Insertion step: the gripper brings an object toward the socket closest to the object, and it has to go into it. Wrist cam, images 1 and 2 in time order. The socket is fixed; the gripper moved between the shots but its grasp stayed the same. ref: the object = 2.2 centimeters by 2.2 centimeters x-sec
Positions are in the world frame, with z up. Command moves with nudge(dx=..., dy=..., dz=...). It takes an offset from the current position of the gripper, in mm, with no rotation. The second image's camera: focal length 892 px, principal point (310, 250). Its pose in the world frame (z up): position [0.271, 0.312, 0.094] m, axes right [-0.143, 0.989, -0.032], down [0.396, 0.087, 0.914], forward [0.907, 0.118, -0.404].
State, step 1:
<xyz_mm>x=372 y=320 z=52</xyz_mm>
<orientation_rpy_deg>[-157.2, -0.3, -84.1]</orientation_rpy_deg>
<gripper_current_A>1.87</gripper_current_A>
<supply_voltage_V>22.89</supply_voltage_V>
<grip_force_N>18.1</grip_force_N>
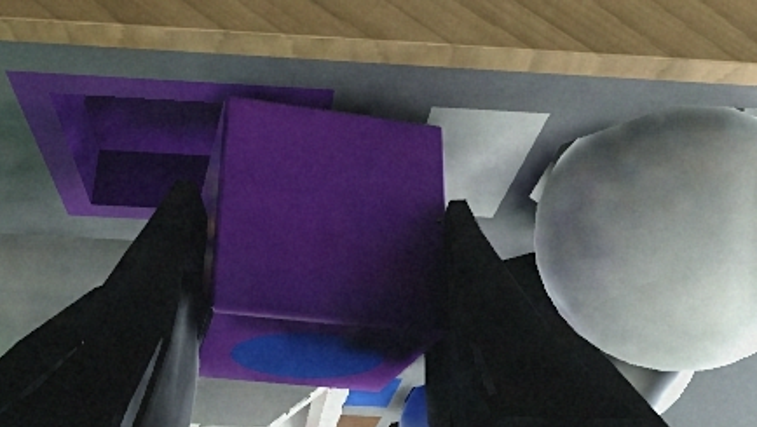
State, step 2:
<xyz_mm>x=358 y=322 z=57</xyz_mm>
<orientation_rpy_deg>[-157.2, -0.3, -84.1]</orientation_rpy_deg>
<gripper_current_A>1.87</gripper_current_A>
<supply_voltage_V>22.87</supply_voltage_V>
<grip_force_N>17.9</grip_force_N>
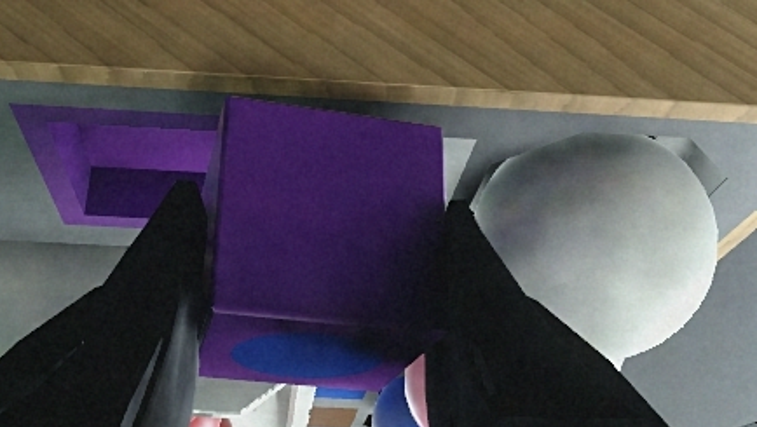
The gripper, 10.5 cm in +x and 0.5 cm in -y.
nudge(dx=105, dy=-5, dz=0)
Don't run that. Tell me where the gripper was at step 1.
x=372 y=320 z=52
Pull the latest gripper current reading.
1.87 A
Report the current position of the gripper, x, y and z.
x=358 y=322 z=57
